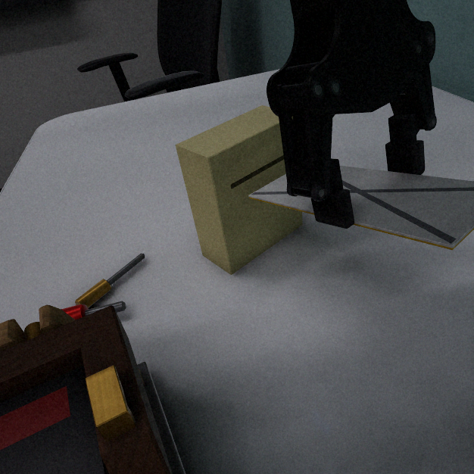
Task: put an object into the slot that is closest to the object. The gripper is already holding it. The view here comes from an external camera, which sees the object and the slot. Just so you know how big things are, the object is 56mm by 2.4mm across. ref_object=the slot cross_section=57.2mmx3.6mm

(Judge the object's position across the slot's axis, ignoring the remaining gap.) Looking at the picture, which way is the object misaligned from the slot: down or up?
Down
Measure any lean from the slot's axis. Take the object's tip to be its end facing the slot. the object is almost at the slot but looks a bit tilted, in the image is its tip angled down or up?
its tip is angled down.
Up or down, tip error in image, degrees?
Down 7°
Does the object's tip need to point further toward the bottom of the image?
No
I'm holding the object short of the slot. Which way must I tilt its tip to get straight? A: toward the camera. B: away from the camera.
A
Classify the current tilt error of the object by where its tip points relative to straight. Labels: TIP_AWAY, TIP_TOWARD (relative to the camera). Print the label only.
TIP_AWAY
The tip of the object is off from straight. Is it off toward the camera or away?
away
